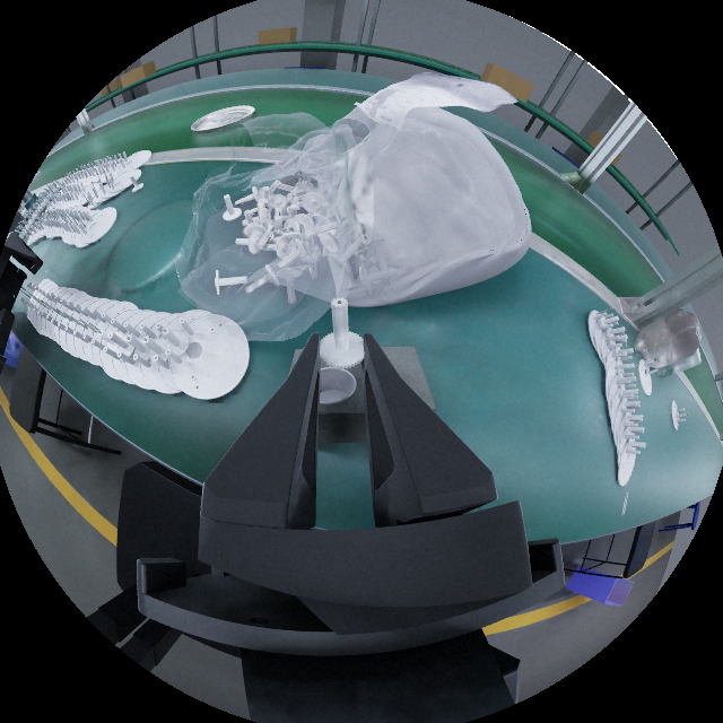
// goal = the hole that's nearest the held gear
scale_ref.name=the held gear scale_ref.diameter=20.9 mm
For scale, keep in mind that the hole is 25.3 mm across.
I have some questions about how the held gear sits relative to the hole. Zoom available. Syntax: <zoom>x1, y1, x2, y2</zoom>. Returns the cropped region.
<zoom>220, 250, 430, 460</zoom>
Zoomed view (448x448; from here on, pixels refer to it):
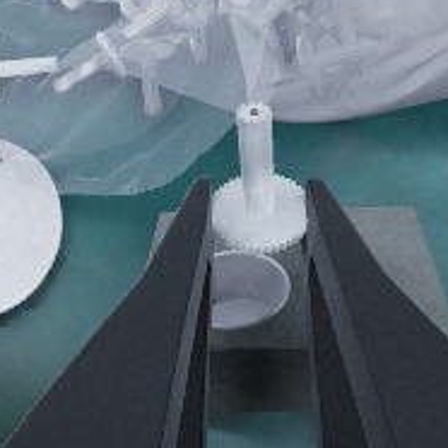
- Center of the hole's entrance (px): (232, 286)
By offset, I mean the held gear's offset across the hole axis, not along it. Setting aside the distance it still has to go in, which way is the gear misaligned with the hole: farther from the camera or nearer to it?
Nearer
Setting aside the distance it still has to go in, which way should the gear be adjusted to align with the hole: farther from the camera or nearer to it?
Farther
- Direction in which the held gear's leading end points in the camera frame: [-0.02, 0.63, 0.78]
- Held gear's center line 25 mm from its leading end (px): (254, 122)
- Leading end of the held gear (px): (259, 218)
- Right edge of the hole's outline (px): (285, 282)
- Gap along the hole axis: 24 mm
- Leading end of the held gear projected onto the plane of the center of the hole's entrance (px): (263, 302)
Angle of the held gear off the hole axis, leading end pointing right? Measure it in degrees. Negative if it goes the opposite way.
1
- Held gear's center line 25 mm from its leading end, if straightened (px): (255, 106)
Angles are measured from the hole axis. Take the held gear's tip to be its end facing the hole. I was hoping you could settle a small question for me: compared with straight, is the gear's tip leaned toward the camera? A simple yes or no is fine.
No
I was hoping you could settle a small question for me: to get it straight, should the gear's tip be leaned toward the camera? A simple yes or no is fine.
Yes
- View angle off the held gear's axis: 41 degrees
